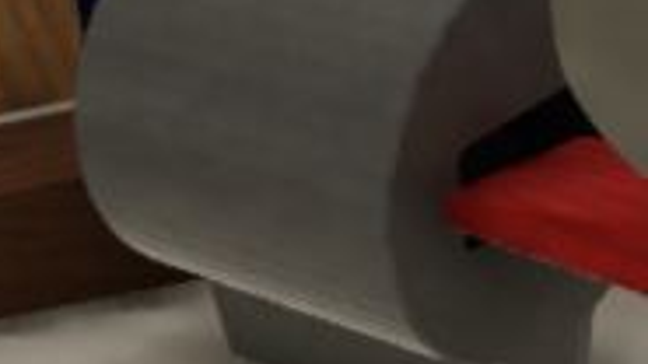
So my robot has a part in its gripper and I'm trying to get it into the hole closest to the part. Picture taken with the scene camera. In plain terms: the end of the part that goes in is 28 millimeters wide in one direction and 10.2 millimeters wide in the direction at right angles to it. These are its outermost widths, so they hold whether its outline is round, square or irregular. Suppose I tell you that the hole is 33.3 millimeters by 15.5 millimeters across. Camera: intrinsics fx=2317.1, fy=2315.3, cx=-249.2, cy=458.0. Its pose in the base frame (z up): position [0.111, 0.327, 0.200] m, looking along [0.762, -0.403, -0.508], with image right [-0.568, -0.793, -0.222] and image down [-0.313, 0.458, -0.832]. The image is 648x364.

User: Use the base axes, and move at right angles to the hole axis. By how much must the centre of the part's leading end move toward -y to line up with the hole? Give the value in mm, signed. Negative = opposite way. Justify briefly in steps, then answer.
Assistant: Move toward the bottom of the picture ≈ -4.5 mm, along [0.00, 0.55, -0.84]
Move further from the camera ≈ 5.6 mm, along [0.00, -0.84, -0.55]
y: -4.5 × 0.55 + 5.6 × -0.84 = -7.2 mm
So: +7.2

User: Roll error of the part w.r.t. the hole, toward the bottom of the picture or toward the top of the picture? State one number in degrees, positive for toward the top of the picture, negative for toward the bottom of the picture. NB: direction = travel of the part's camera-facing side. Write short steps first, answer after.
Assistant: Across its leading end, its midline runs from [512, 199] to [512, 162]
Matched to the hole, that would run from [513, 198] to [510, 163]
So it's rolled about 8° toward the top of the picture
So: +8

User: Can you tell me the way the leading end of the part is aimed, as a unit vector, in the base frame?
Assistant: [1.00, 0.00, -0.03]

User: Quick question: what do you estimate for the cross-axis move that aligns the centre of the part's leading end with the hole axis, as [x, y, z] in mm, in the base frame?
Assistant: [0.0, -7.1, 0.7]

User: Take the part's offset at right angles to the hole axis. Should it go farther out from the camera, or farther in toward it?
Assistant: Farther out from the camera, 5.6 mm.

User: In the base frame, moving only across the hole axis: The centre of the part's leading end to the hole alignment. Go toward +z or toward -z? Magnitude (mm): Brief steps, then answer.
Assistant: Move toward the bottom of the picture ≈ -4.5 mm, along [0.00, 0.55, -0.84]
Move further from the camera ≈ 5.6 mm, along [0.00, -0.84, -0.55]
z: -4.5 × -0.84 + 5.6 × -0.55 = 0.7 mm
So: +z, 0.7 mm

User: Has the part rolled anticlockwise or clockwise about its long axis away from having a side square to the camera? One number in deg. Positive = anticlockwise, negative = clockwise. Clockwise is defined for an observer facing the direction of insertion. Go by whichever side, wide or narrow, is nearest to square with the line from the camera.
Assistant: +25

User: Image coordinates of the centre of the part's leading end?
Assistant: [512, 180]

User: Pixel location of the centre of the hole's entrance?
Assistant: [542, 153]

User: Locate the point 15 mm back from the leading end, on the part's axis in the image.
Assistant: [606, 203]

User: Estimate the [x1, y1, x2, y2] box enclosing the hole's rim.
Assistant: [457, 54, 622, 254]

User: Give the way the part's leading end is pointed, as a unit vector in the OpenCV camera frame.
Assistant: [-0.56, -0.29, 0.78]

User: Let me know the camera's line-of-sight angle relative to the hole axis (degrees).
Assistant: 55 degrees

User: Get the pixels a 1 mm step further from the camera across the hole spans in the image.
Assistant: 4.3

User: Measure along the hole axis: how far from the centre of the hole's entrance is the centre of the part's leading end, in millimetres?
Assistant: 0.6 mm

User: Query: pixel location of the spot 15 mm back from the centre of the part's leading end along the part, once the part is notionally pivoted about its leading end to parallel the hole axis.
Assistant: [606, 206]

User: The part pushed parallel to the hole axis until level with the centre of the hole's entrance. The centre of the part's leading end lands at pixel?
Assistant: [508, 179]
